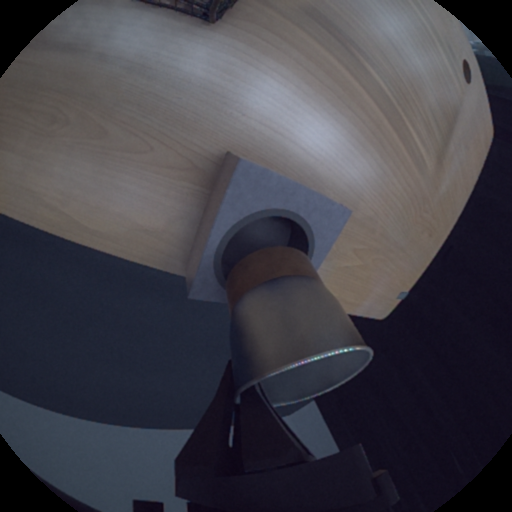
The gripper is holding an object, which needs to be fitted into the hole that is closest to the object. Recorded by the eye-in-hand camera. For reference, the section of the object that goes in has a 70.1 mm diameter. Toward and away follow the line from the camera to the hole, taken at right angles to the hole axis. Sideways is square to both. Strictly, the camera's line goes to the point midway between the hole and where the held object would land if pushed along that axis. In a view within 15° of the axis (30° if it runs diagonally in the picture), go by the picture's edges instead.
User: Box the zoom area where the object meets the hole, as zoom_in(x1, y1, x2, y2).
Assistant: zoom_in(110, 150, 380, 420)
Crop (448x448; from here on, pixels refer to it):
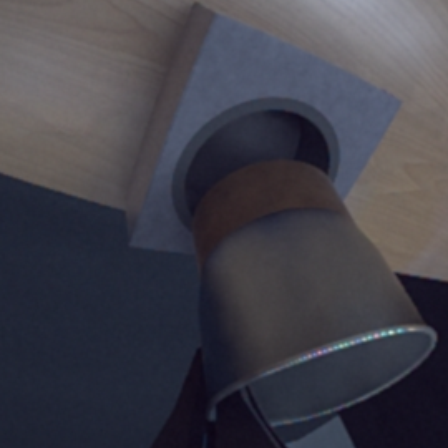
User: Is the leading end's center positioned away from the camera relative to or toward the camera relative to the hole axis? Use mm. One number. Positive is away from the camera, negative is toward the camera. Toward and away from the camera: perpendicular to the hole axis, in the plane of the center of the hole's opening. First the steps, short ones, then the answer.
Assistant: Leading end at (267, 221), hole at (261, 181)
Gap along the axis ≈ 12.4 mm
Pushed straight in, it lands at (257, 204)
Its miss has a component of 17.9 px away from the camera
Scale that way ≈ 1.55 px/mm
Offset = 17.9 / 1.55 = 11.5 mm
Answer: 11.5
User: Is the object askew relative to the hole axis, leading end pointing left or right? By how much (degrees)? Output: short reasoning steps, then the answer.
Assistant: Leading end at (267, 221)
50 mm back along its center line: (299, 313)
If it were straight, that would be at (314, 306)
The difference has a component of 16.6 px left
At about 2.71 px/mm, that's 16.6 / 2.71 = 6.1 mm
Its rear end leans asin(6.1 / 50) = 7° that way, so its leading end points right
Answer: Right, 7°
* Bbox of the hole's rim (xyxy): [184, 109, 329, 239]
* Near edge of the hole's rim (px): (228, 122)
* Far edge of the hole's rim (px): (286, 226)
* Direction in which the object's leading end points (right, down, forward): [-0.19, -0.60, 0.78]
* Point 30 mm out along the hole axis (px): (287, 223)
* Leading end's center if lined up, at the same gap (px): (271, 197)
